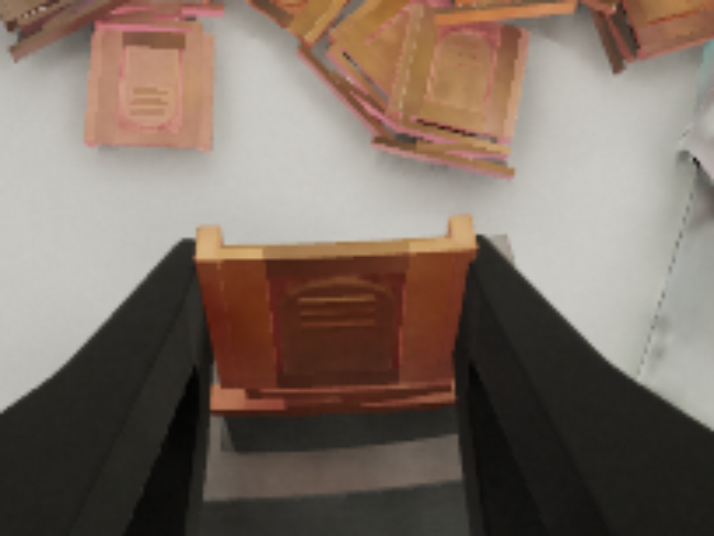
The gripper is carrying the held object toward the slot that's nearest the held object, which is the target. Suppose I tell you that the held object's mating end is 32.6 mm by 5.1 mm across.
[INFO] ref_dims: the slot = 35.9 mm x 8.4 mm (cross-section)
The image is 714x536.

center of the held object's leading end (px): x=337, y=401
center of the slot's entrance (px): x=354, y=423
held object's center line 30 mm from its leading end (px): x=336, y=273
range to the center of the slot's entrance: 13.3 cm
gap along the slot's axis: 5.2 mm
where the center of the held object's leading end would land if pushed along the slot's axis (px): x=341, y=423
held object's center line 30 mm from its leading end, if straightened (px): x=310, y=242
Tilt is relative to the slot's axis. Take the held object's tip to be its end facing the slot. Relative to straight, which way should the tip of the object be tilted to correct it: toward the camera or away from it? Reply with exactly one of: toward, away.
toward
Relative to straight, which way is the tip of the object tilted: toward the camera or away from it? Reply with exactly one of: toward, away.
away
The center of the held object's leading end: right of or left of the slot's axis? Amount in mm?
left, 1.7 mm
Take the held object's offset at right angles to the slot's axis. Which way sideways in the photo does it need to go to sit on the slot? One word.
right
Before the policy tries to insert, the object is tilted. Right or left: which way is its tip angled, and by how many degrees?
Left, 4 degrees
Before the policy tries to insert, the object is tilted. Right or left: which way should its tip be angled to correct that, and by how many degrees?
Right, 4 degrees
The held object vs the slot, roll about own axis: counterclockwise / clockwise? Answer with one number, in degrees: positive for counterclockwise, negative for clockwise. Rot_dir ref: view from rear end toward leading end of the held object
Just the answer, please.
-1
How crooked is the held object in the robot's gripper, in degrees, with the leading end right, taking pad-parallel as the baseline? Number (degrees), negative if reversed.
0
